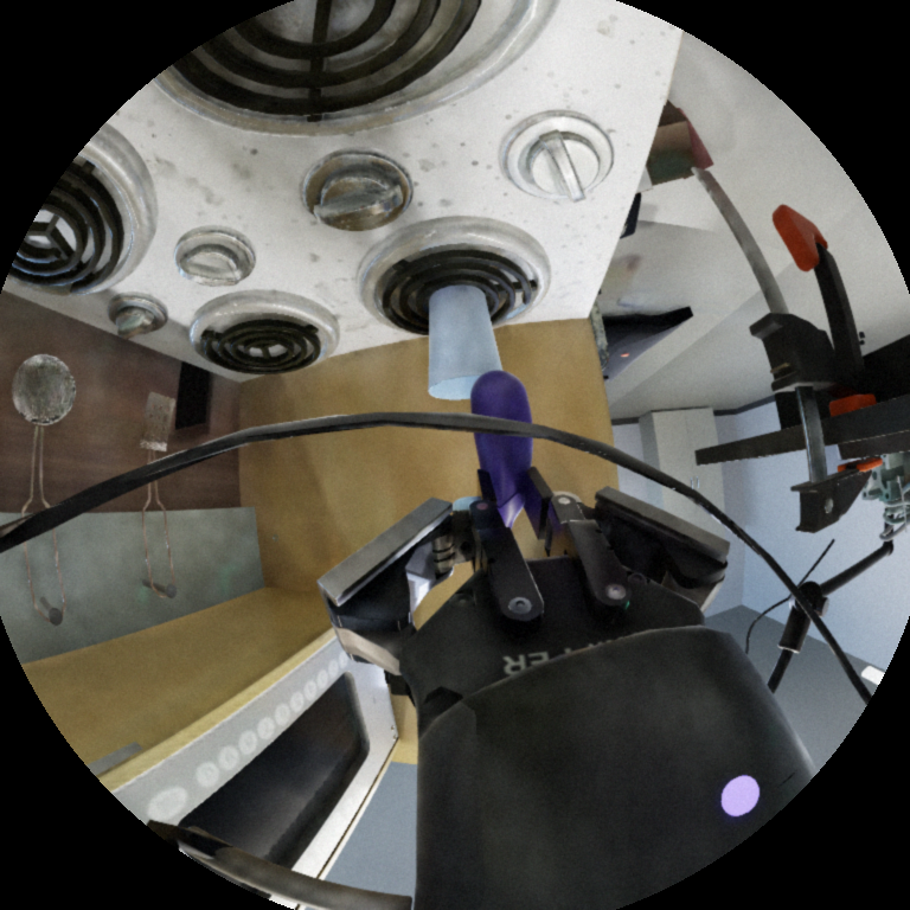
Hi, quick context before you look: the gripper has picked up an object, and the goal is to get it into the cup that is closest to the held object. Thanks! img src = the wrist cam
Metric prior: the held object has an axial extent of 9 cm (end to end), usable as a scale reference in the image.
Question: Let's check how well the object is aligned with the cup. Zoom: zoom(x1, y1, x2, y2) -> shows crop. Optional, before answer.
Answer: zoom(370, 270, 650, 550)
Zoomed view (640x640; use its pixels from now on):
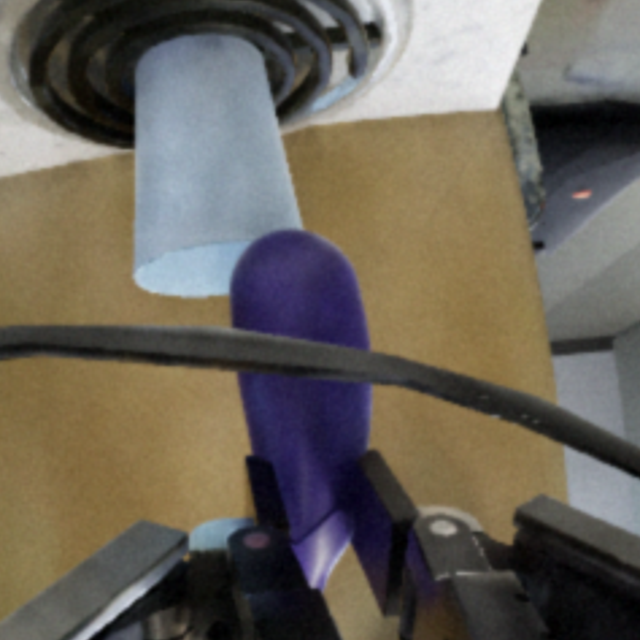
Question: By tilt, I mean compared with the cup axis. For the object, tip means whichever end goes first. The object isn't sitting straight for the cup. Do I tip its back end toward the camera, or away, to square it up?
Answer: Toward
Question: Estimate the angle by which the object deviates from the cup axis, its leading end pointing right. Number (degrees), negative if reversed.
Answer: 0
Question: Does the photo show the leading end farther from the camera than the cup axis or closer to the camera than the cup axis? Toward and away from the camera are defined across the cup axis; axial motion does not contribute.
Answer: closer
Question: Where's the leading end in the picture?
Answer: (285, 230)
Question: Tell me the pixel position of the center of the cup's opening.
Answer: (222, 271)
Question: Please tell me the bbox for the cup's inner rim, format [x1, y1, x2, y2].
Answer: [138, 242, 306, 295]
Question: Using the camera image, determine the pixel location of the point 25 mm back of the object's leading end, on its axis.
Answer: (298, 335)
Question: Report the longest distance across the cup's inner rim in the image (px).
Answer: 169
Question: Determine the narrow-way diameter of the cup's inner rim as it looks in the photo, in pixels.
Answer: 49
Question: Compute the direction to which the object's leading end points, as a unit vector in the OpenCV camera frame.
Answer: [-0.10, -0.99, 0.02]
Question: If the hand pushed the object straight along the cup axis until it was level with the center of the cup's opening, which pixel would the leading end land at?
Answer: (284, 226)
